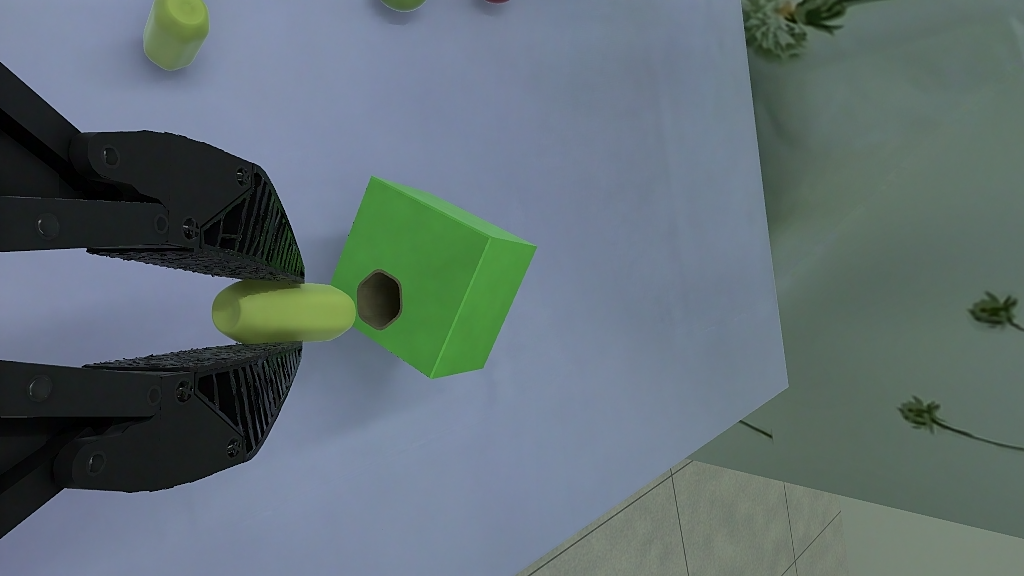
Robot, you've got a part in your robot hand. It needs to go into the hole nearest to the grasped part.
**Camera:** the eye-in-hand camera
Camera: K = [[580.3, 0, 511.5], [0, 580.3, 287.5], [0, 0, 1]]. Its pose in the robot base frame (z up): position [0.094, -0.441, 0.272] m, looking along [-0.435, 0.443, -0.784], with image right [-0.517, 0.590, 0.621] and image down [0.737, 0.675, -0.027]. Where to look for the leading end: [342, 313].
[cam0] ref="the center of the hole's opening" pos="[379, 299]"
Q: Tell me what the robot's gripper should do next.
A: Swing the part's rear end 3° away from the camera, pivoting on its leading end. Shift the part 5 mm up in the image and 3 mm away from the camera. Then slide it straight in.
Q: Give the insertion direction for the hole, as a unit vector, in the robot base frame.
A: [-0.60, 0.67, -0.43]
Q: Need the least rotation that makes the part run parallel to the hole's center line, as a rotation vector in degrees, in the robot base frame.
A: [2, 2, 1]
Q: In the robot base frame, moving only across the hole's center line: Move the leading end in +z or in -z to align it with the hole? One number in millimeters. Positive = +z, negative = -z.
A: -3
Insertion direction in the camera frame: [0.44, 0.02, 0.90]
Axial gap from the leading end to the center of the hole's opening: 25 mm
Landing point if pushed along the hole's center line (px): [384, 312]
